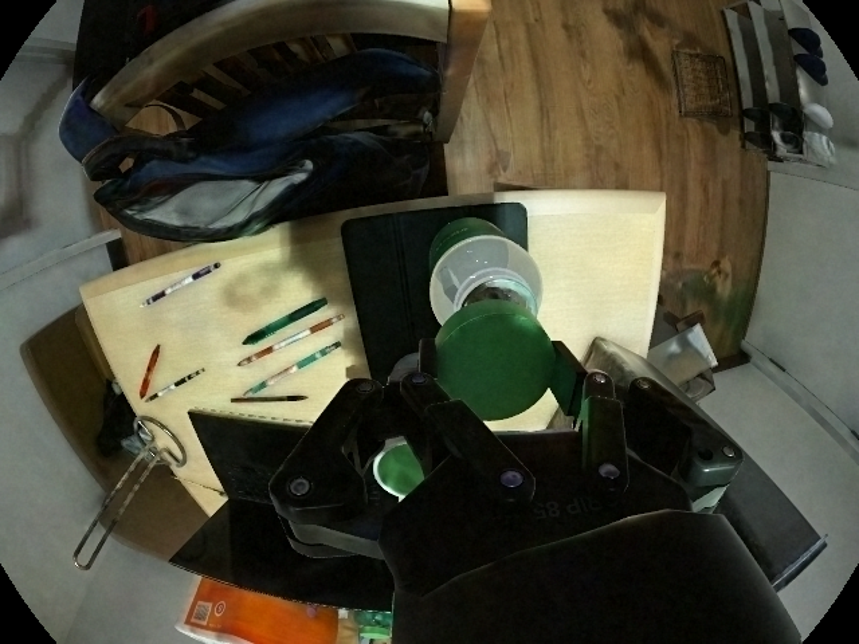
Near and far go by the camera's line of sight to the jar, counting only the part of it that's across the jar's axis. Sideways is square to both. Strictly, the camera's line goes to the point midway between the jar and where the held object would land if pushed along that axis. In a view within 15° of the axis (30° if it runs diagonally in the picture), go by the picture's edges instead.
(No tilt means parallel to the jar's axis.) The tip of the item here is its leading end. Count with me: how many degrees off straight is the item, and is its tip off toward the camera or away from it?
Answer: 4 degrees, away from the camera.

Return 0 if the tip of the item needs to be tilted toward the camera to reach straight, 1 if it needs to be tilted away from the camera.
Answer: 0

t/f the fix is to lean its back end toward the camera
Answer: false

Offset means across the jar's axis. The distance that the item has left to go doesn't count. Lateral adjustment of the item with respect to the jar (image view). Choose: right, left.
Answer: Right
